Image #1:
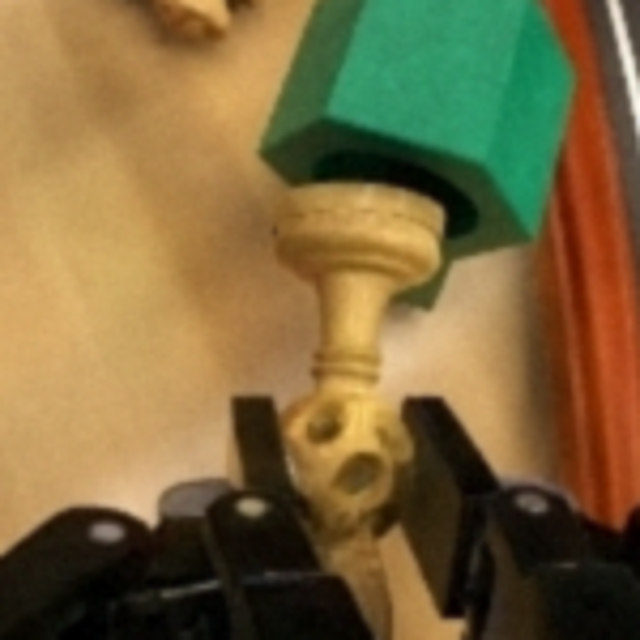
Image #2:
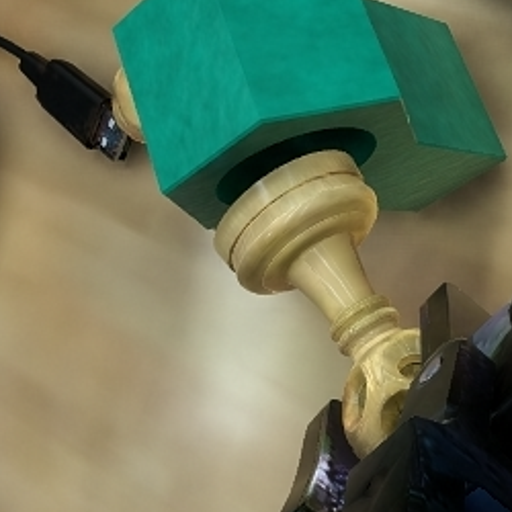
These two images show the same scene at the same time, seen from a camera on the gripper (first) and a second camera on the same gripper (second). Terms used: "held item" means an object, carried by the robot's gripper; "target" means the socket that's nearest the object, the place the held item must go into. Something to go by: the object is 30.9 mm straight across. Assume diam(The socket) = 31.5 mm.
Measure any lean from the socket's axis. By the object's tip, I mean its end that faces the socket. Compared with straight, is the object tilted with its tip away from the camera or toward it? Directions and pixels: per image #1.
It's tilted with its tip toward the camera.
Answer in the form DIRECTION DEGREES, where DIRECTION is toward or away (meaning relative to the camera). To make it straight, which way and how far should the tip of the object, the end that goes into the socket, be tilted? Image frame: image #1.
away 2
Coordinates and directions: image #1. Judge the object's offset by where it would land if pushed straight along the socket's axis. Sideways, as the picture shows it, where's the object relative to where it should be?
Too far left
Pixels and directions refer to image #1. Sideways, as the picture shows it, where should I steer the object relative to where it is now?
Further right
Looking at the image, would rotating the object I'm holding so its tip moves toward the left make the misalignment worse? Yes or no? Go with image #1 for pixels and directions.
Yes
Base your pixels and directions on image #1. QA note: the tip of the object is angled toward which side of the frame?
Left
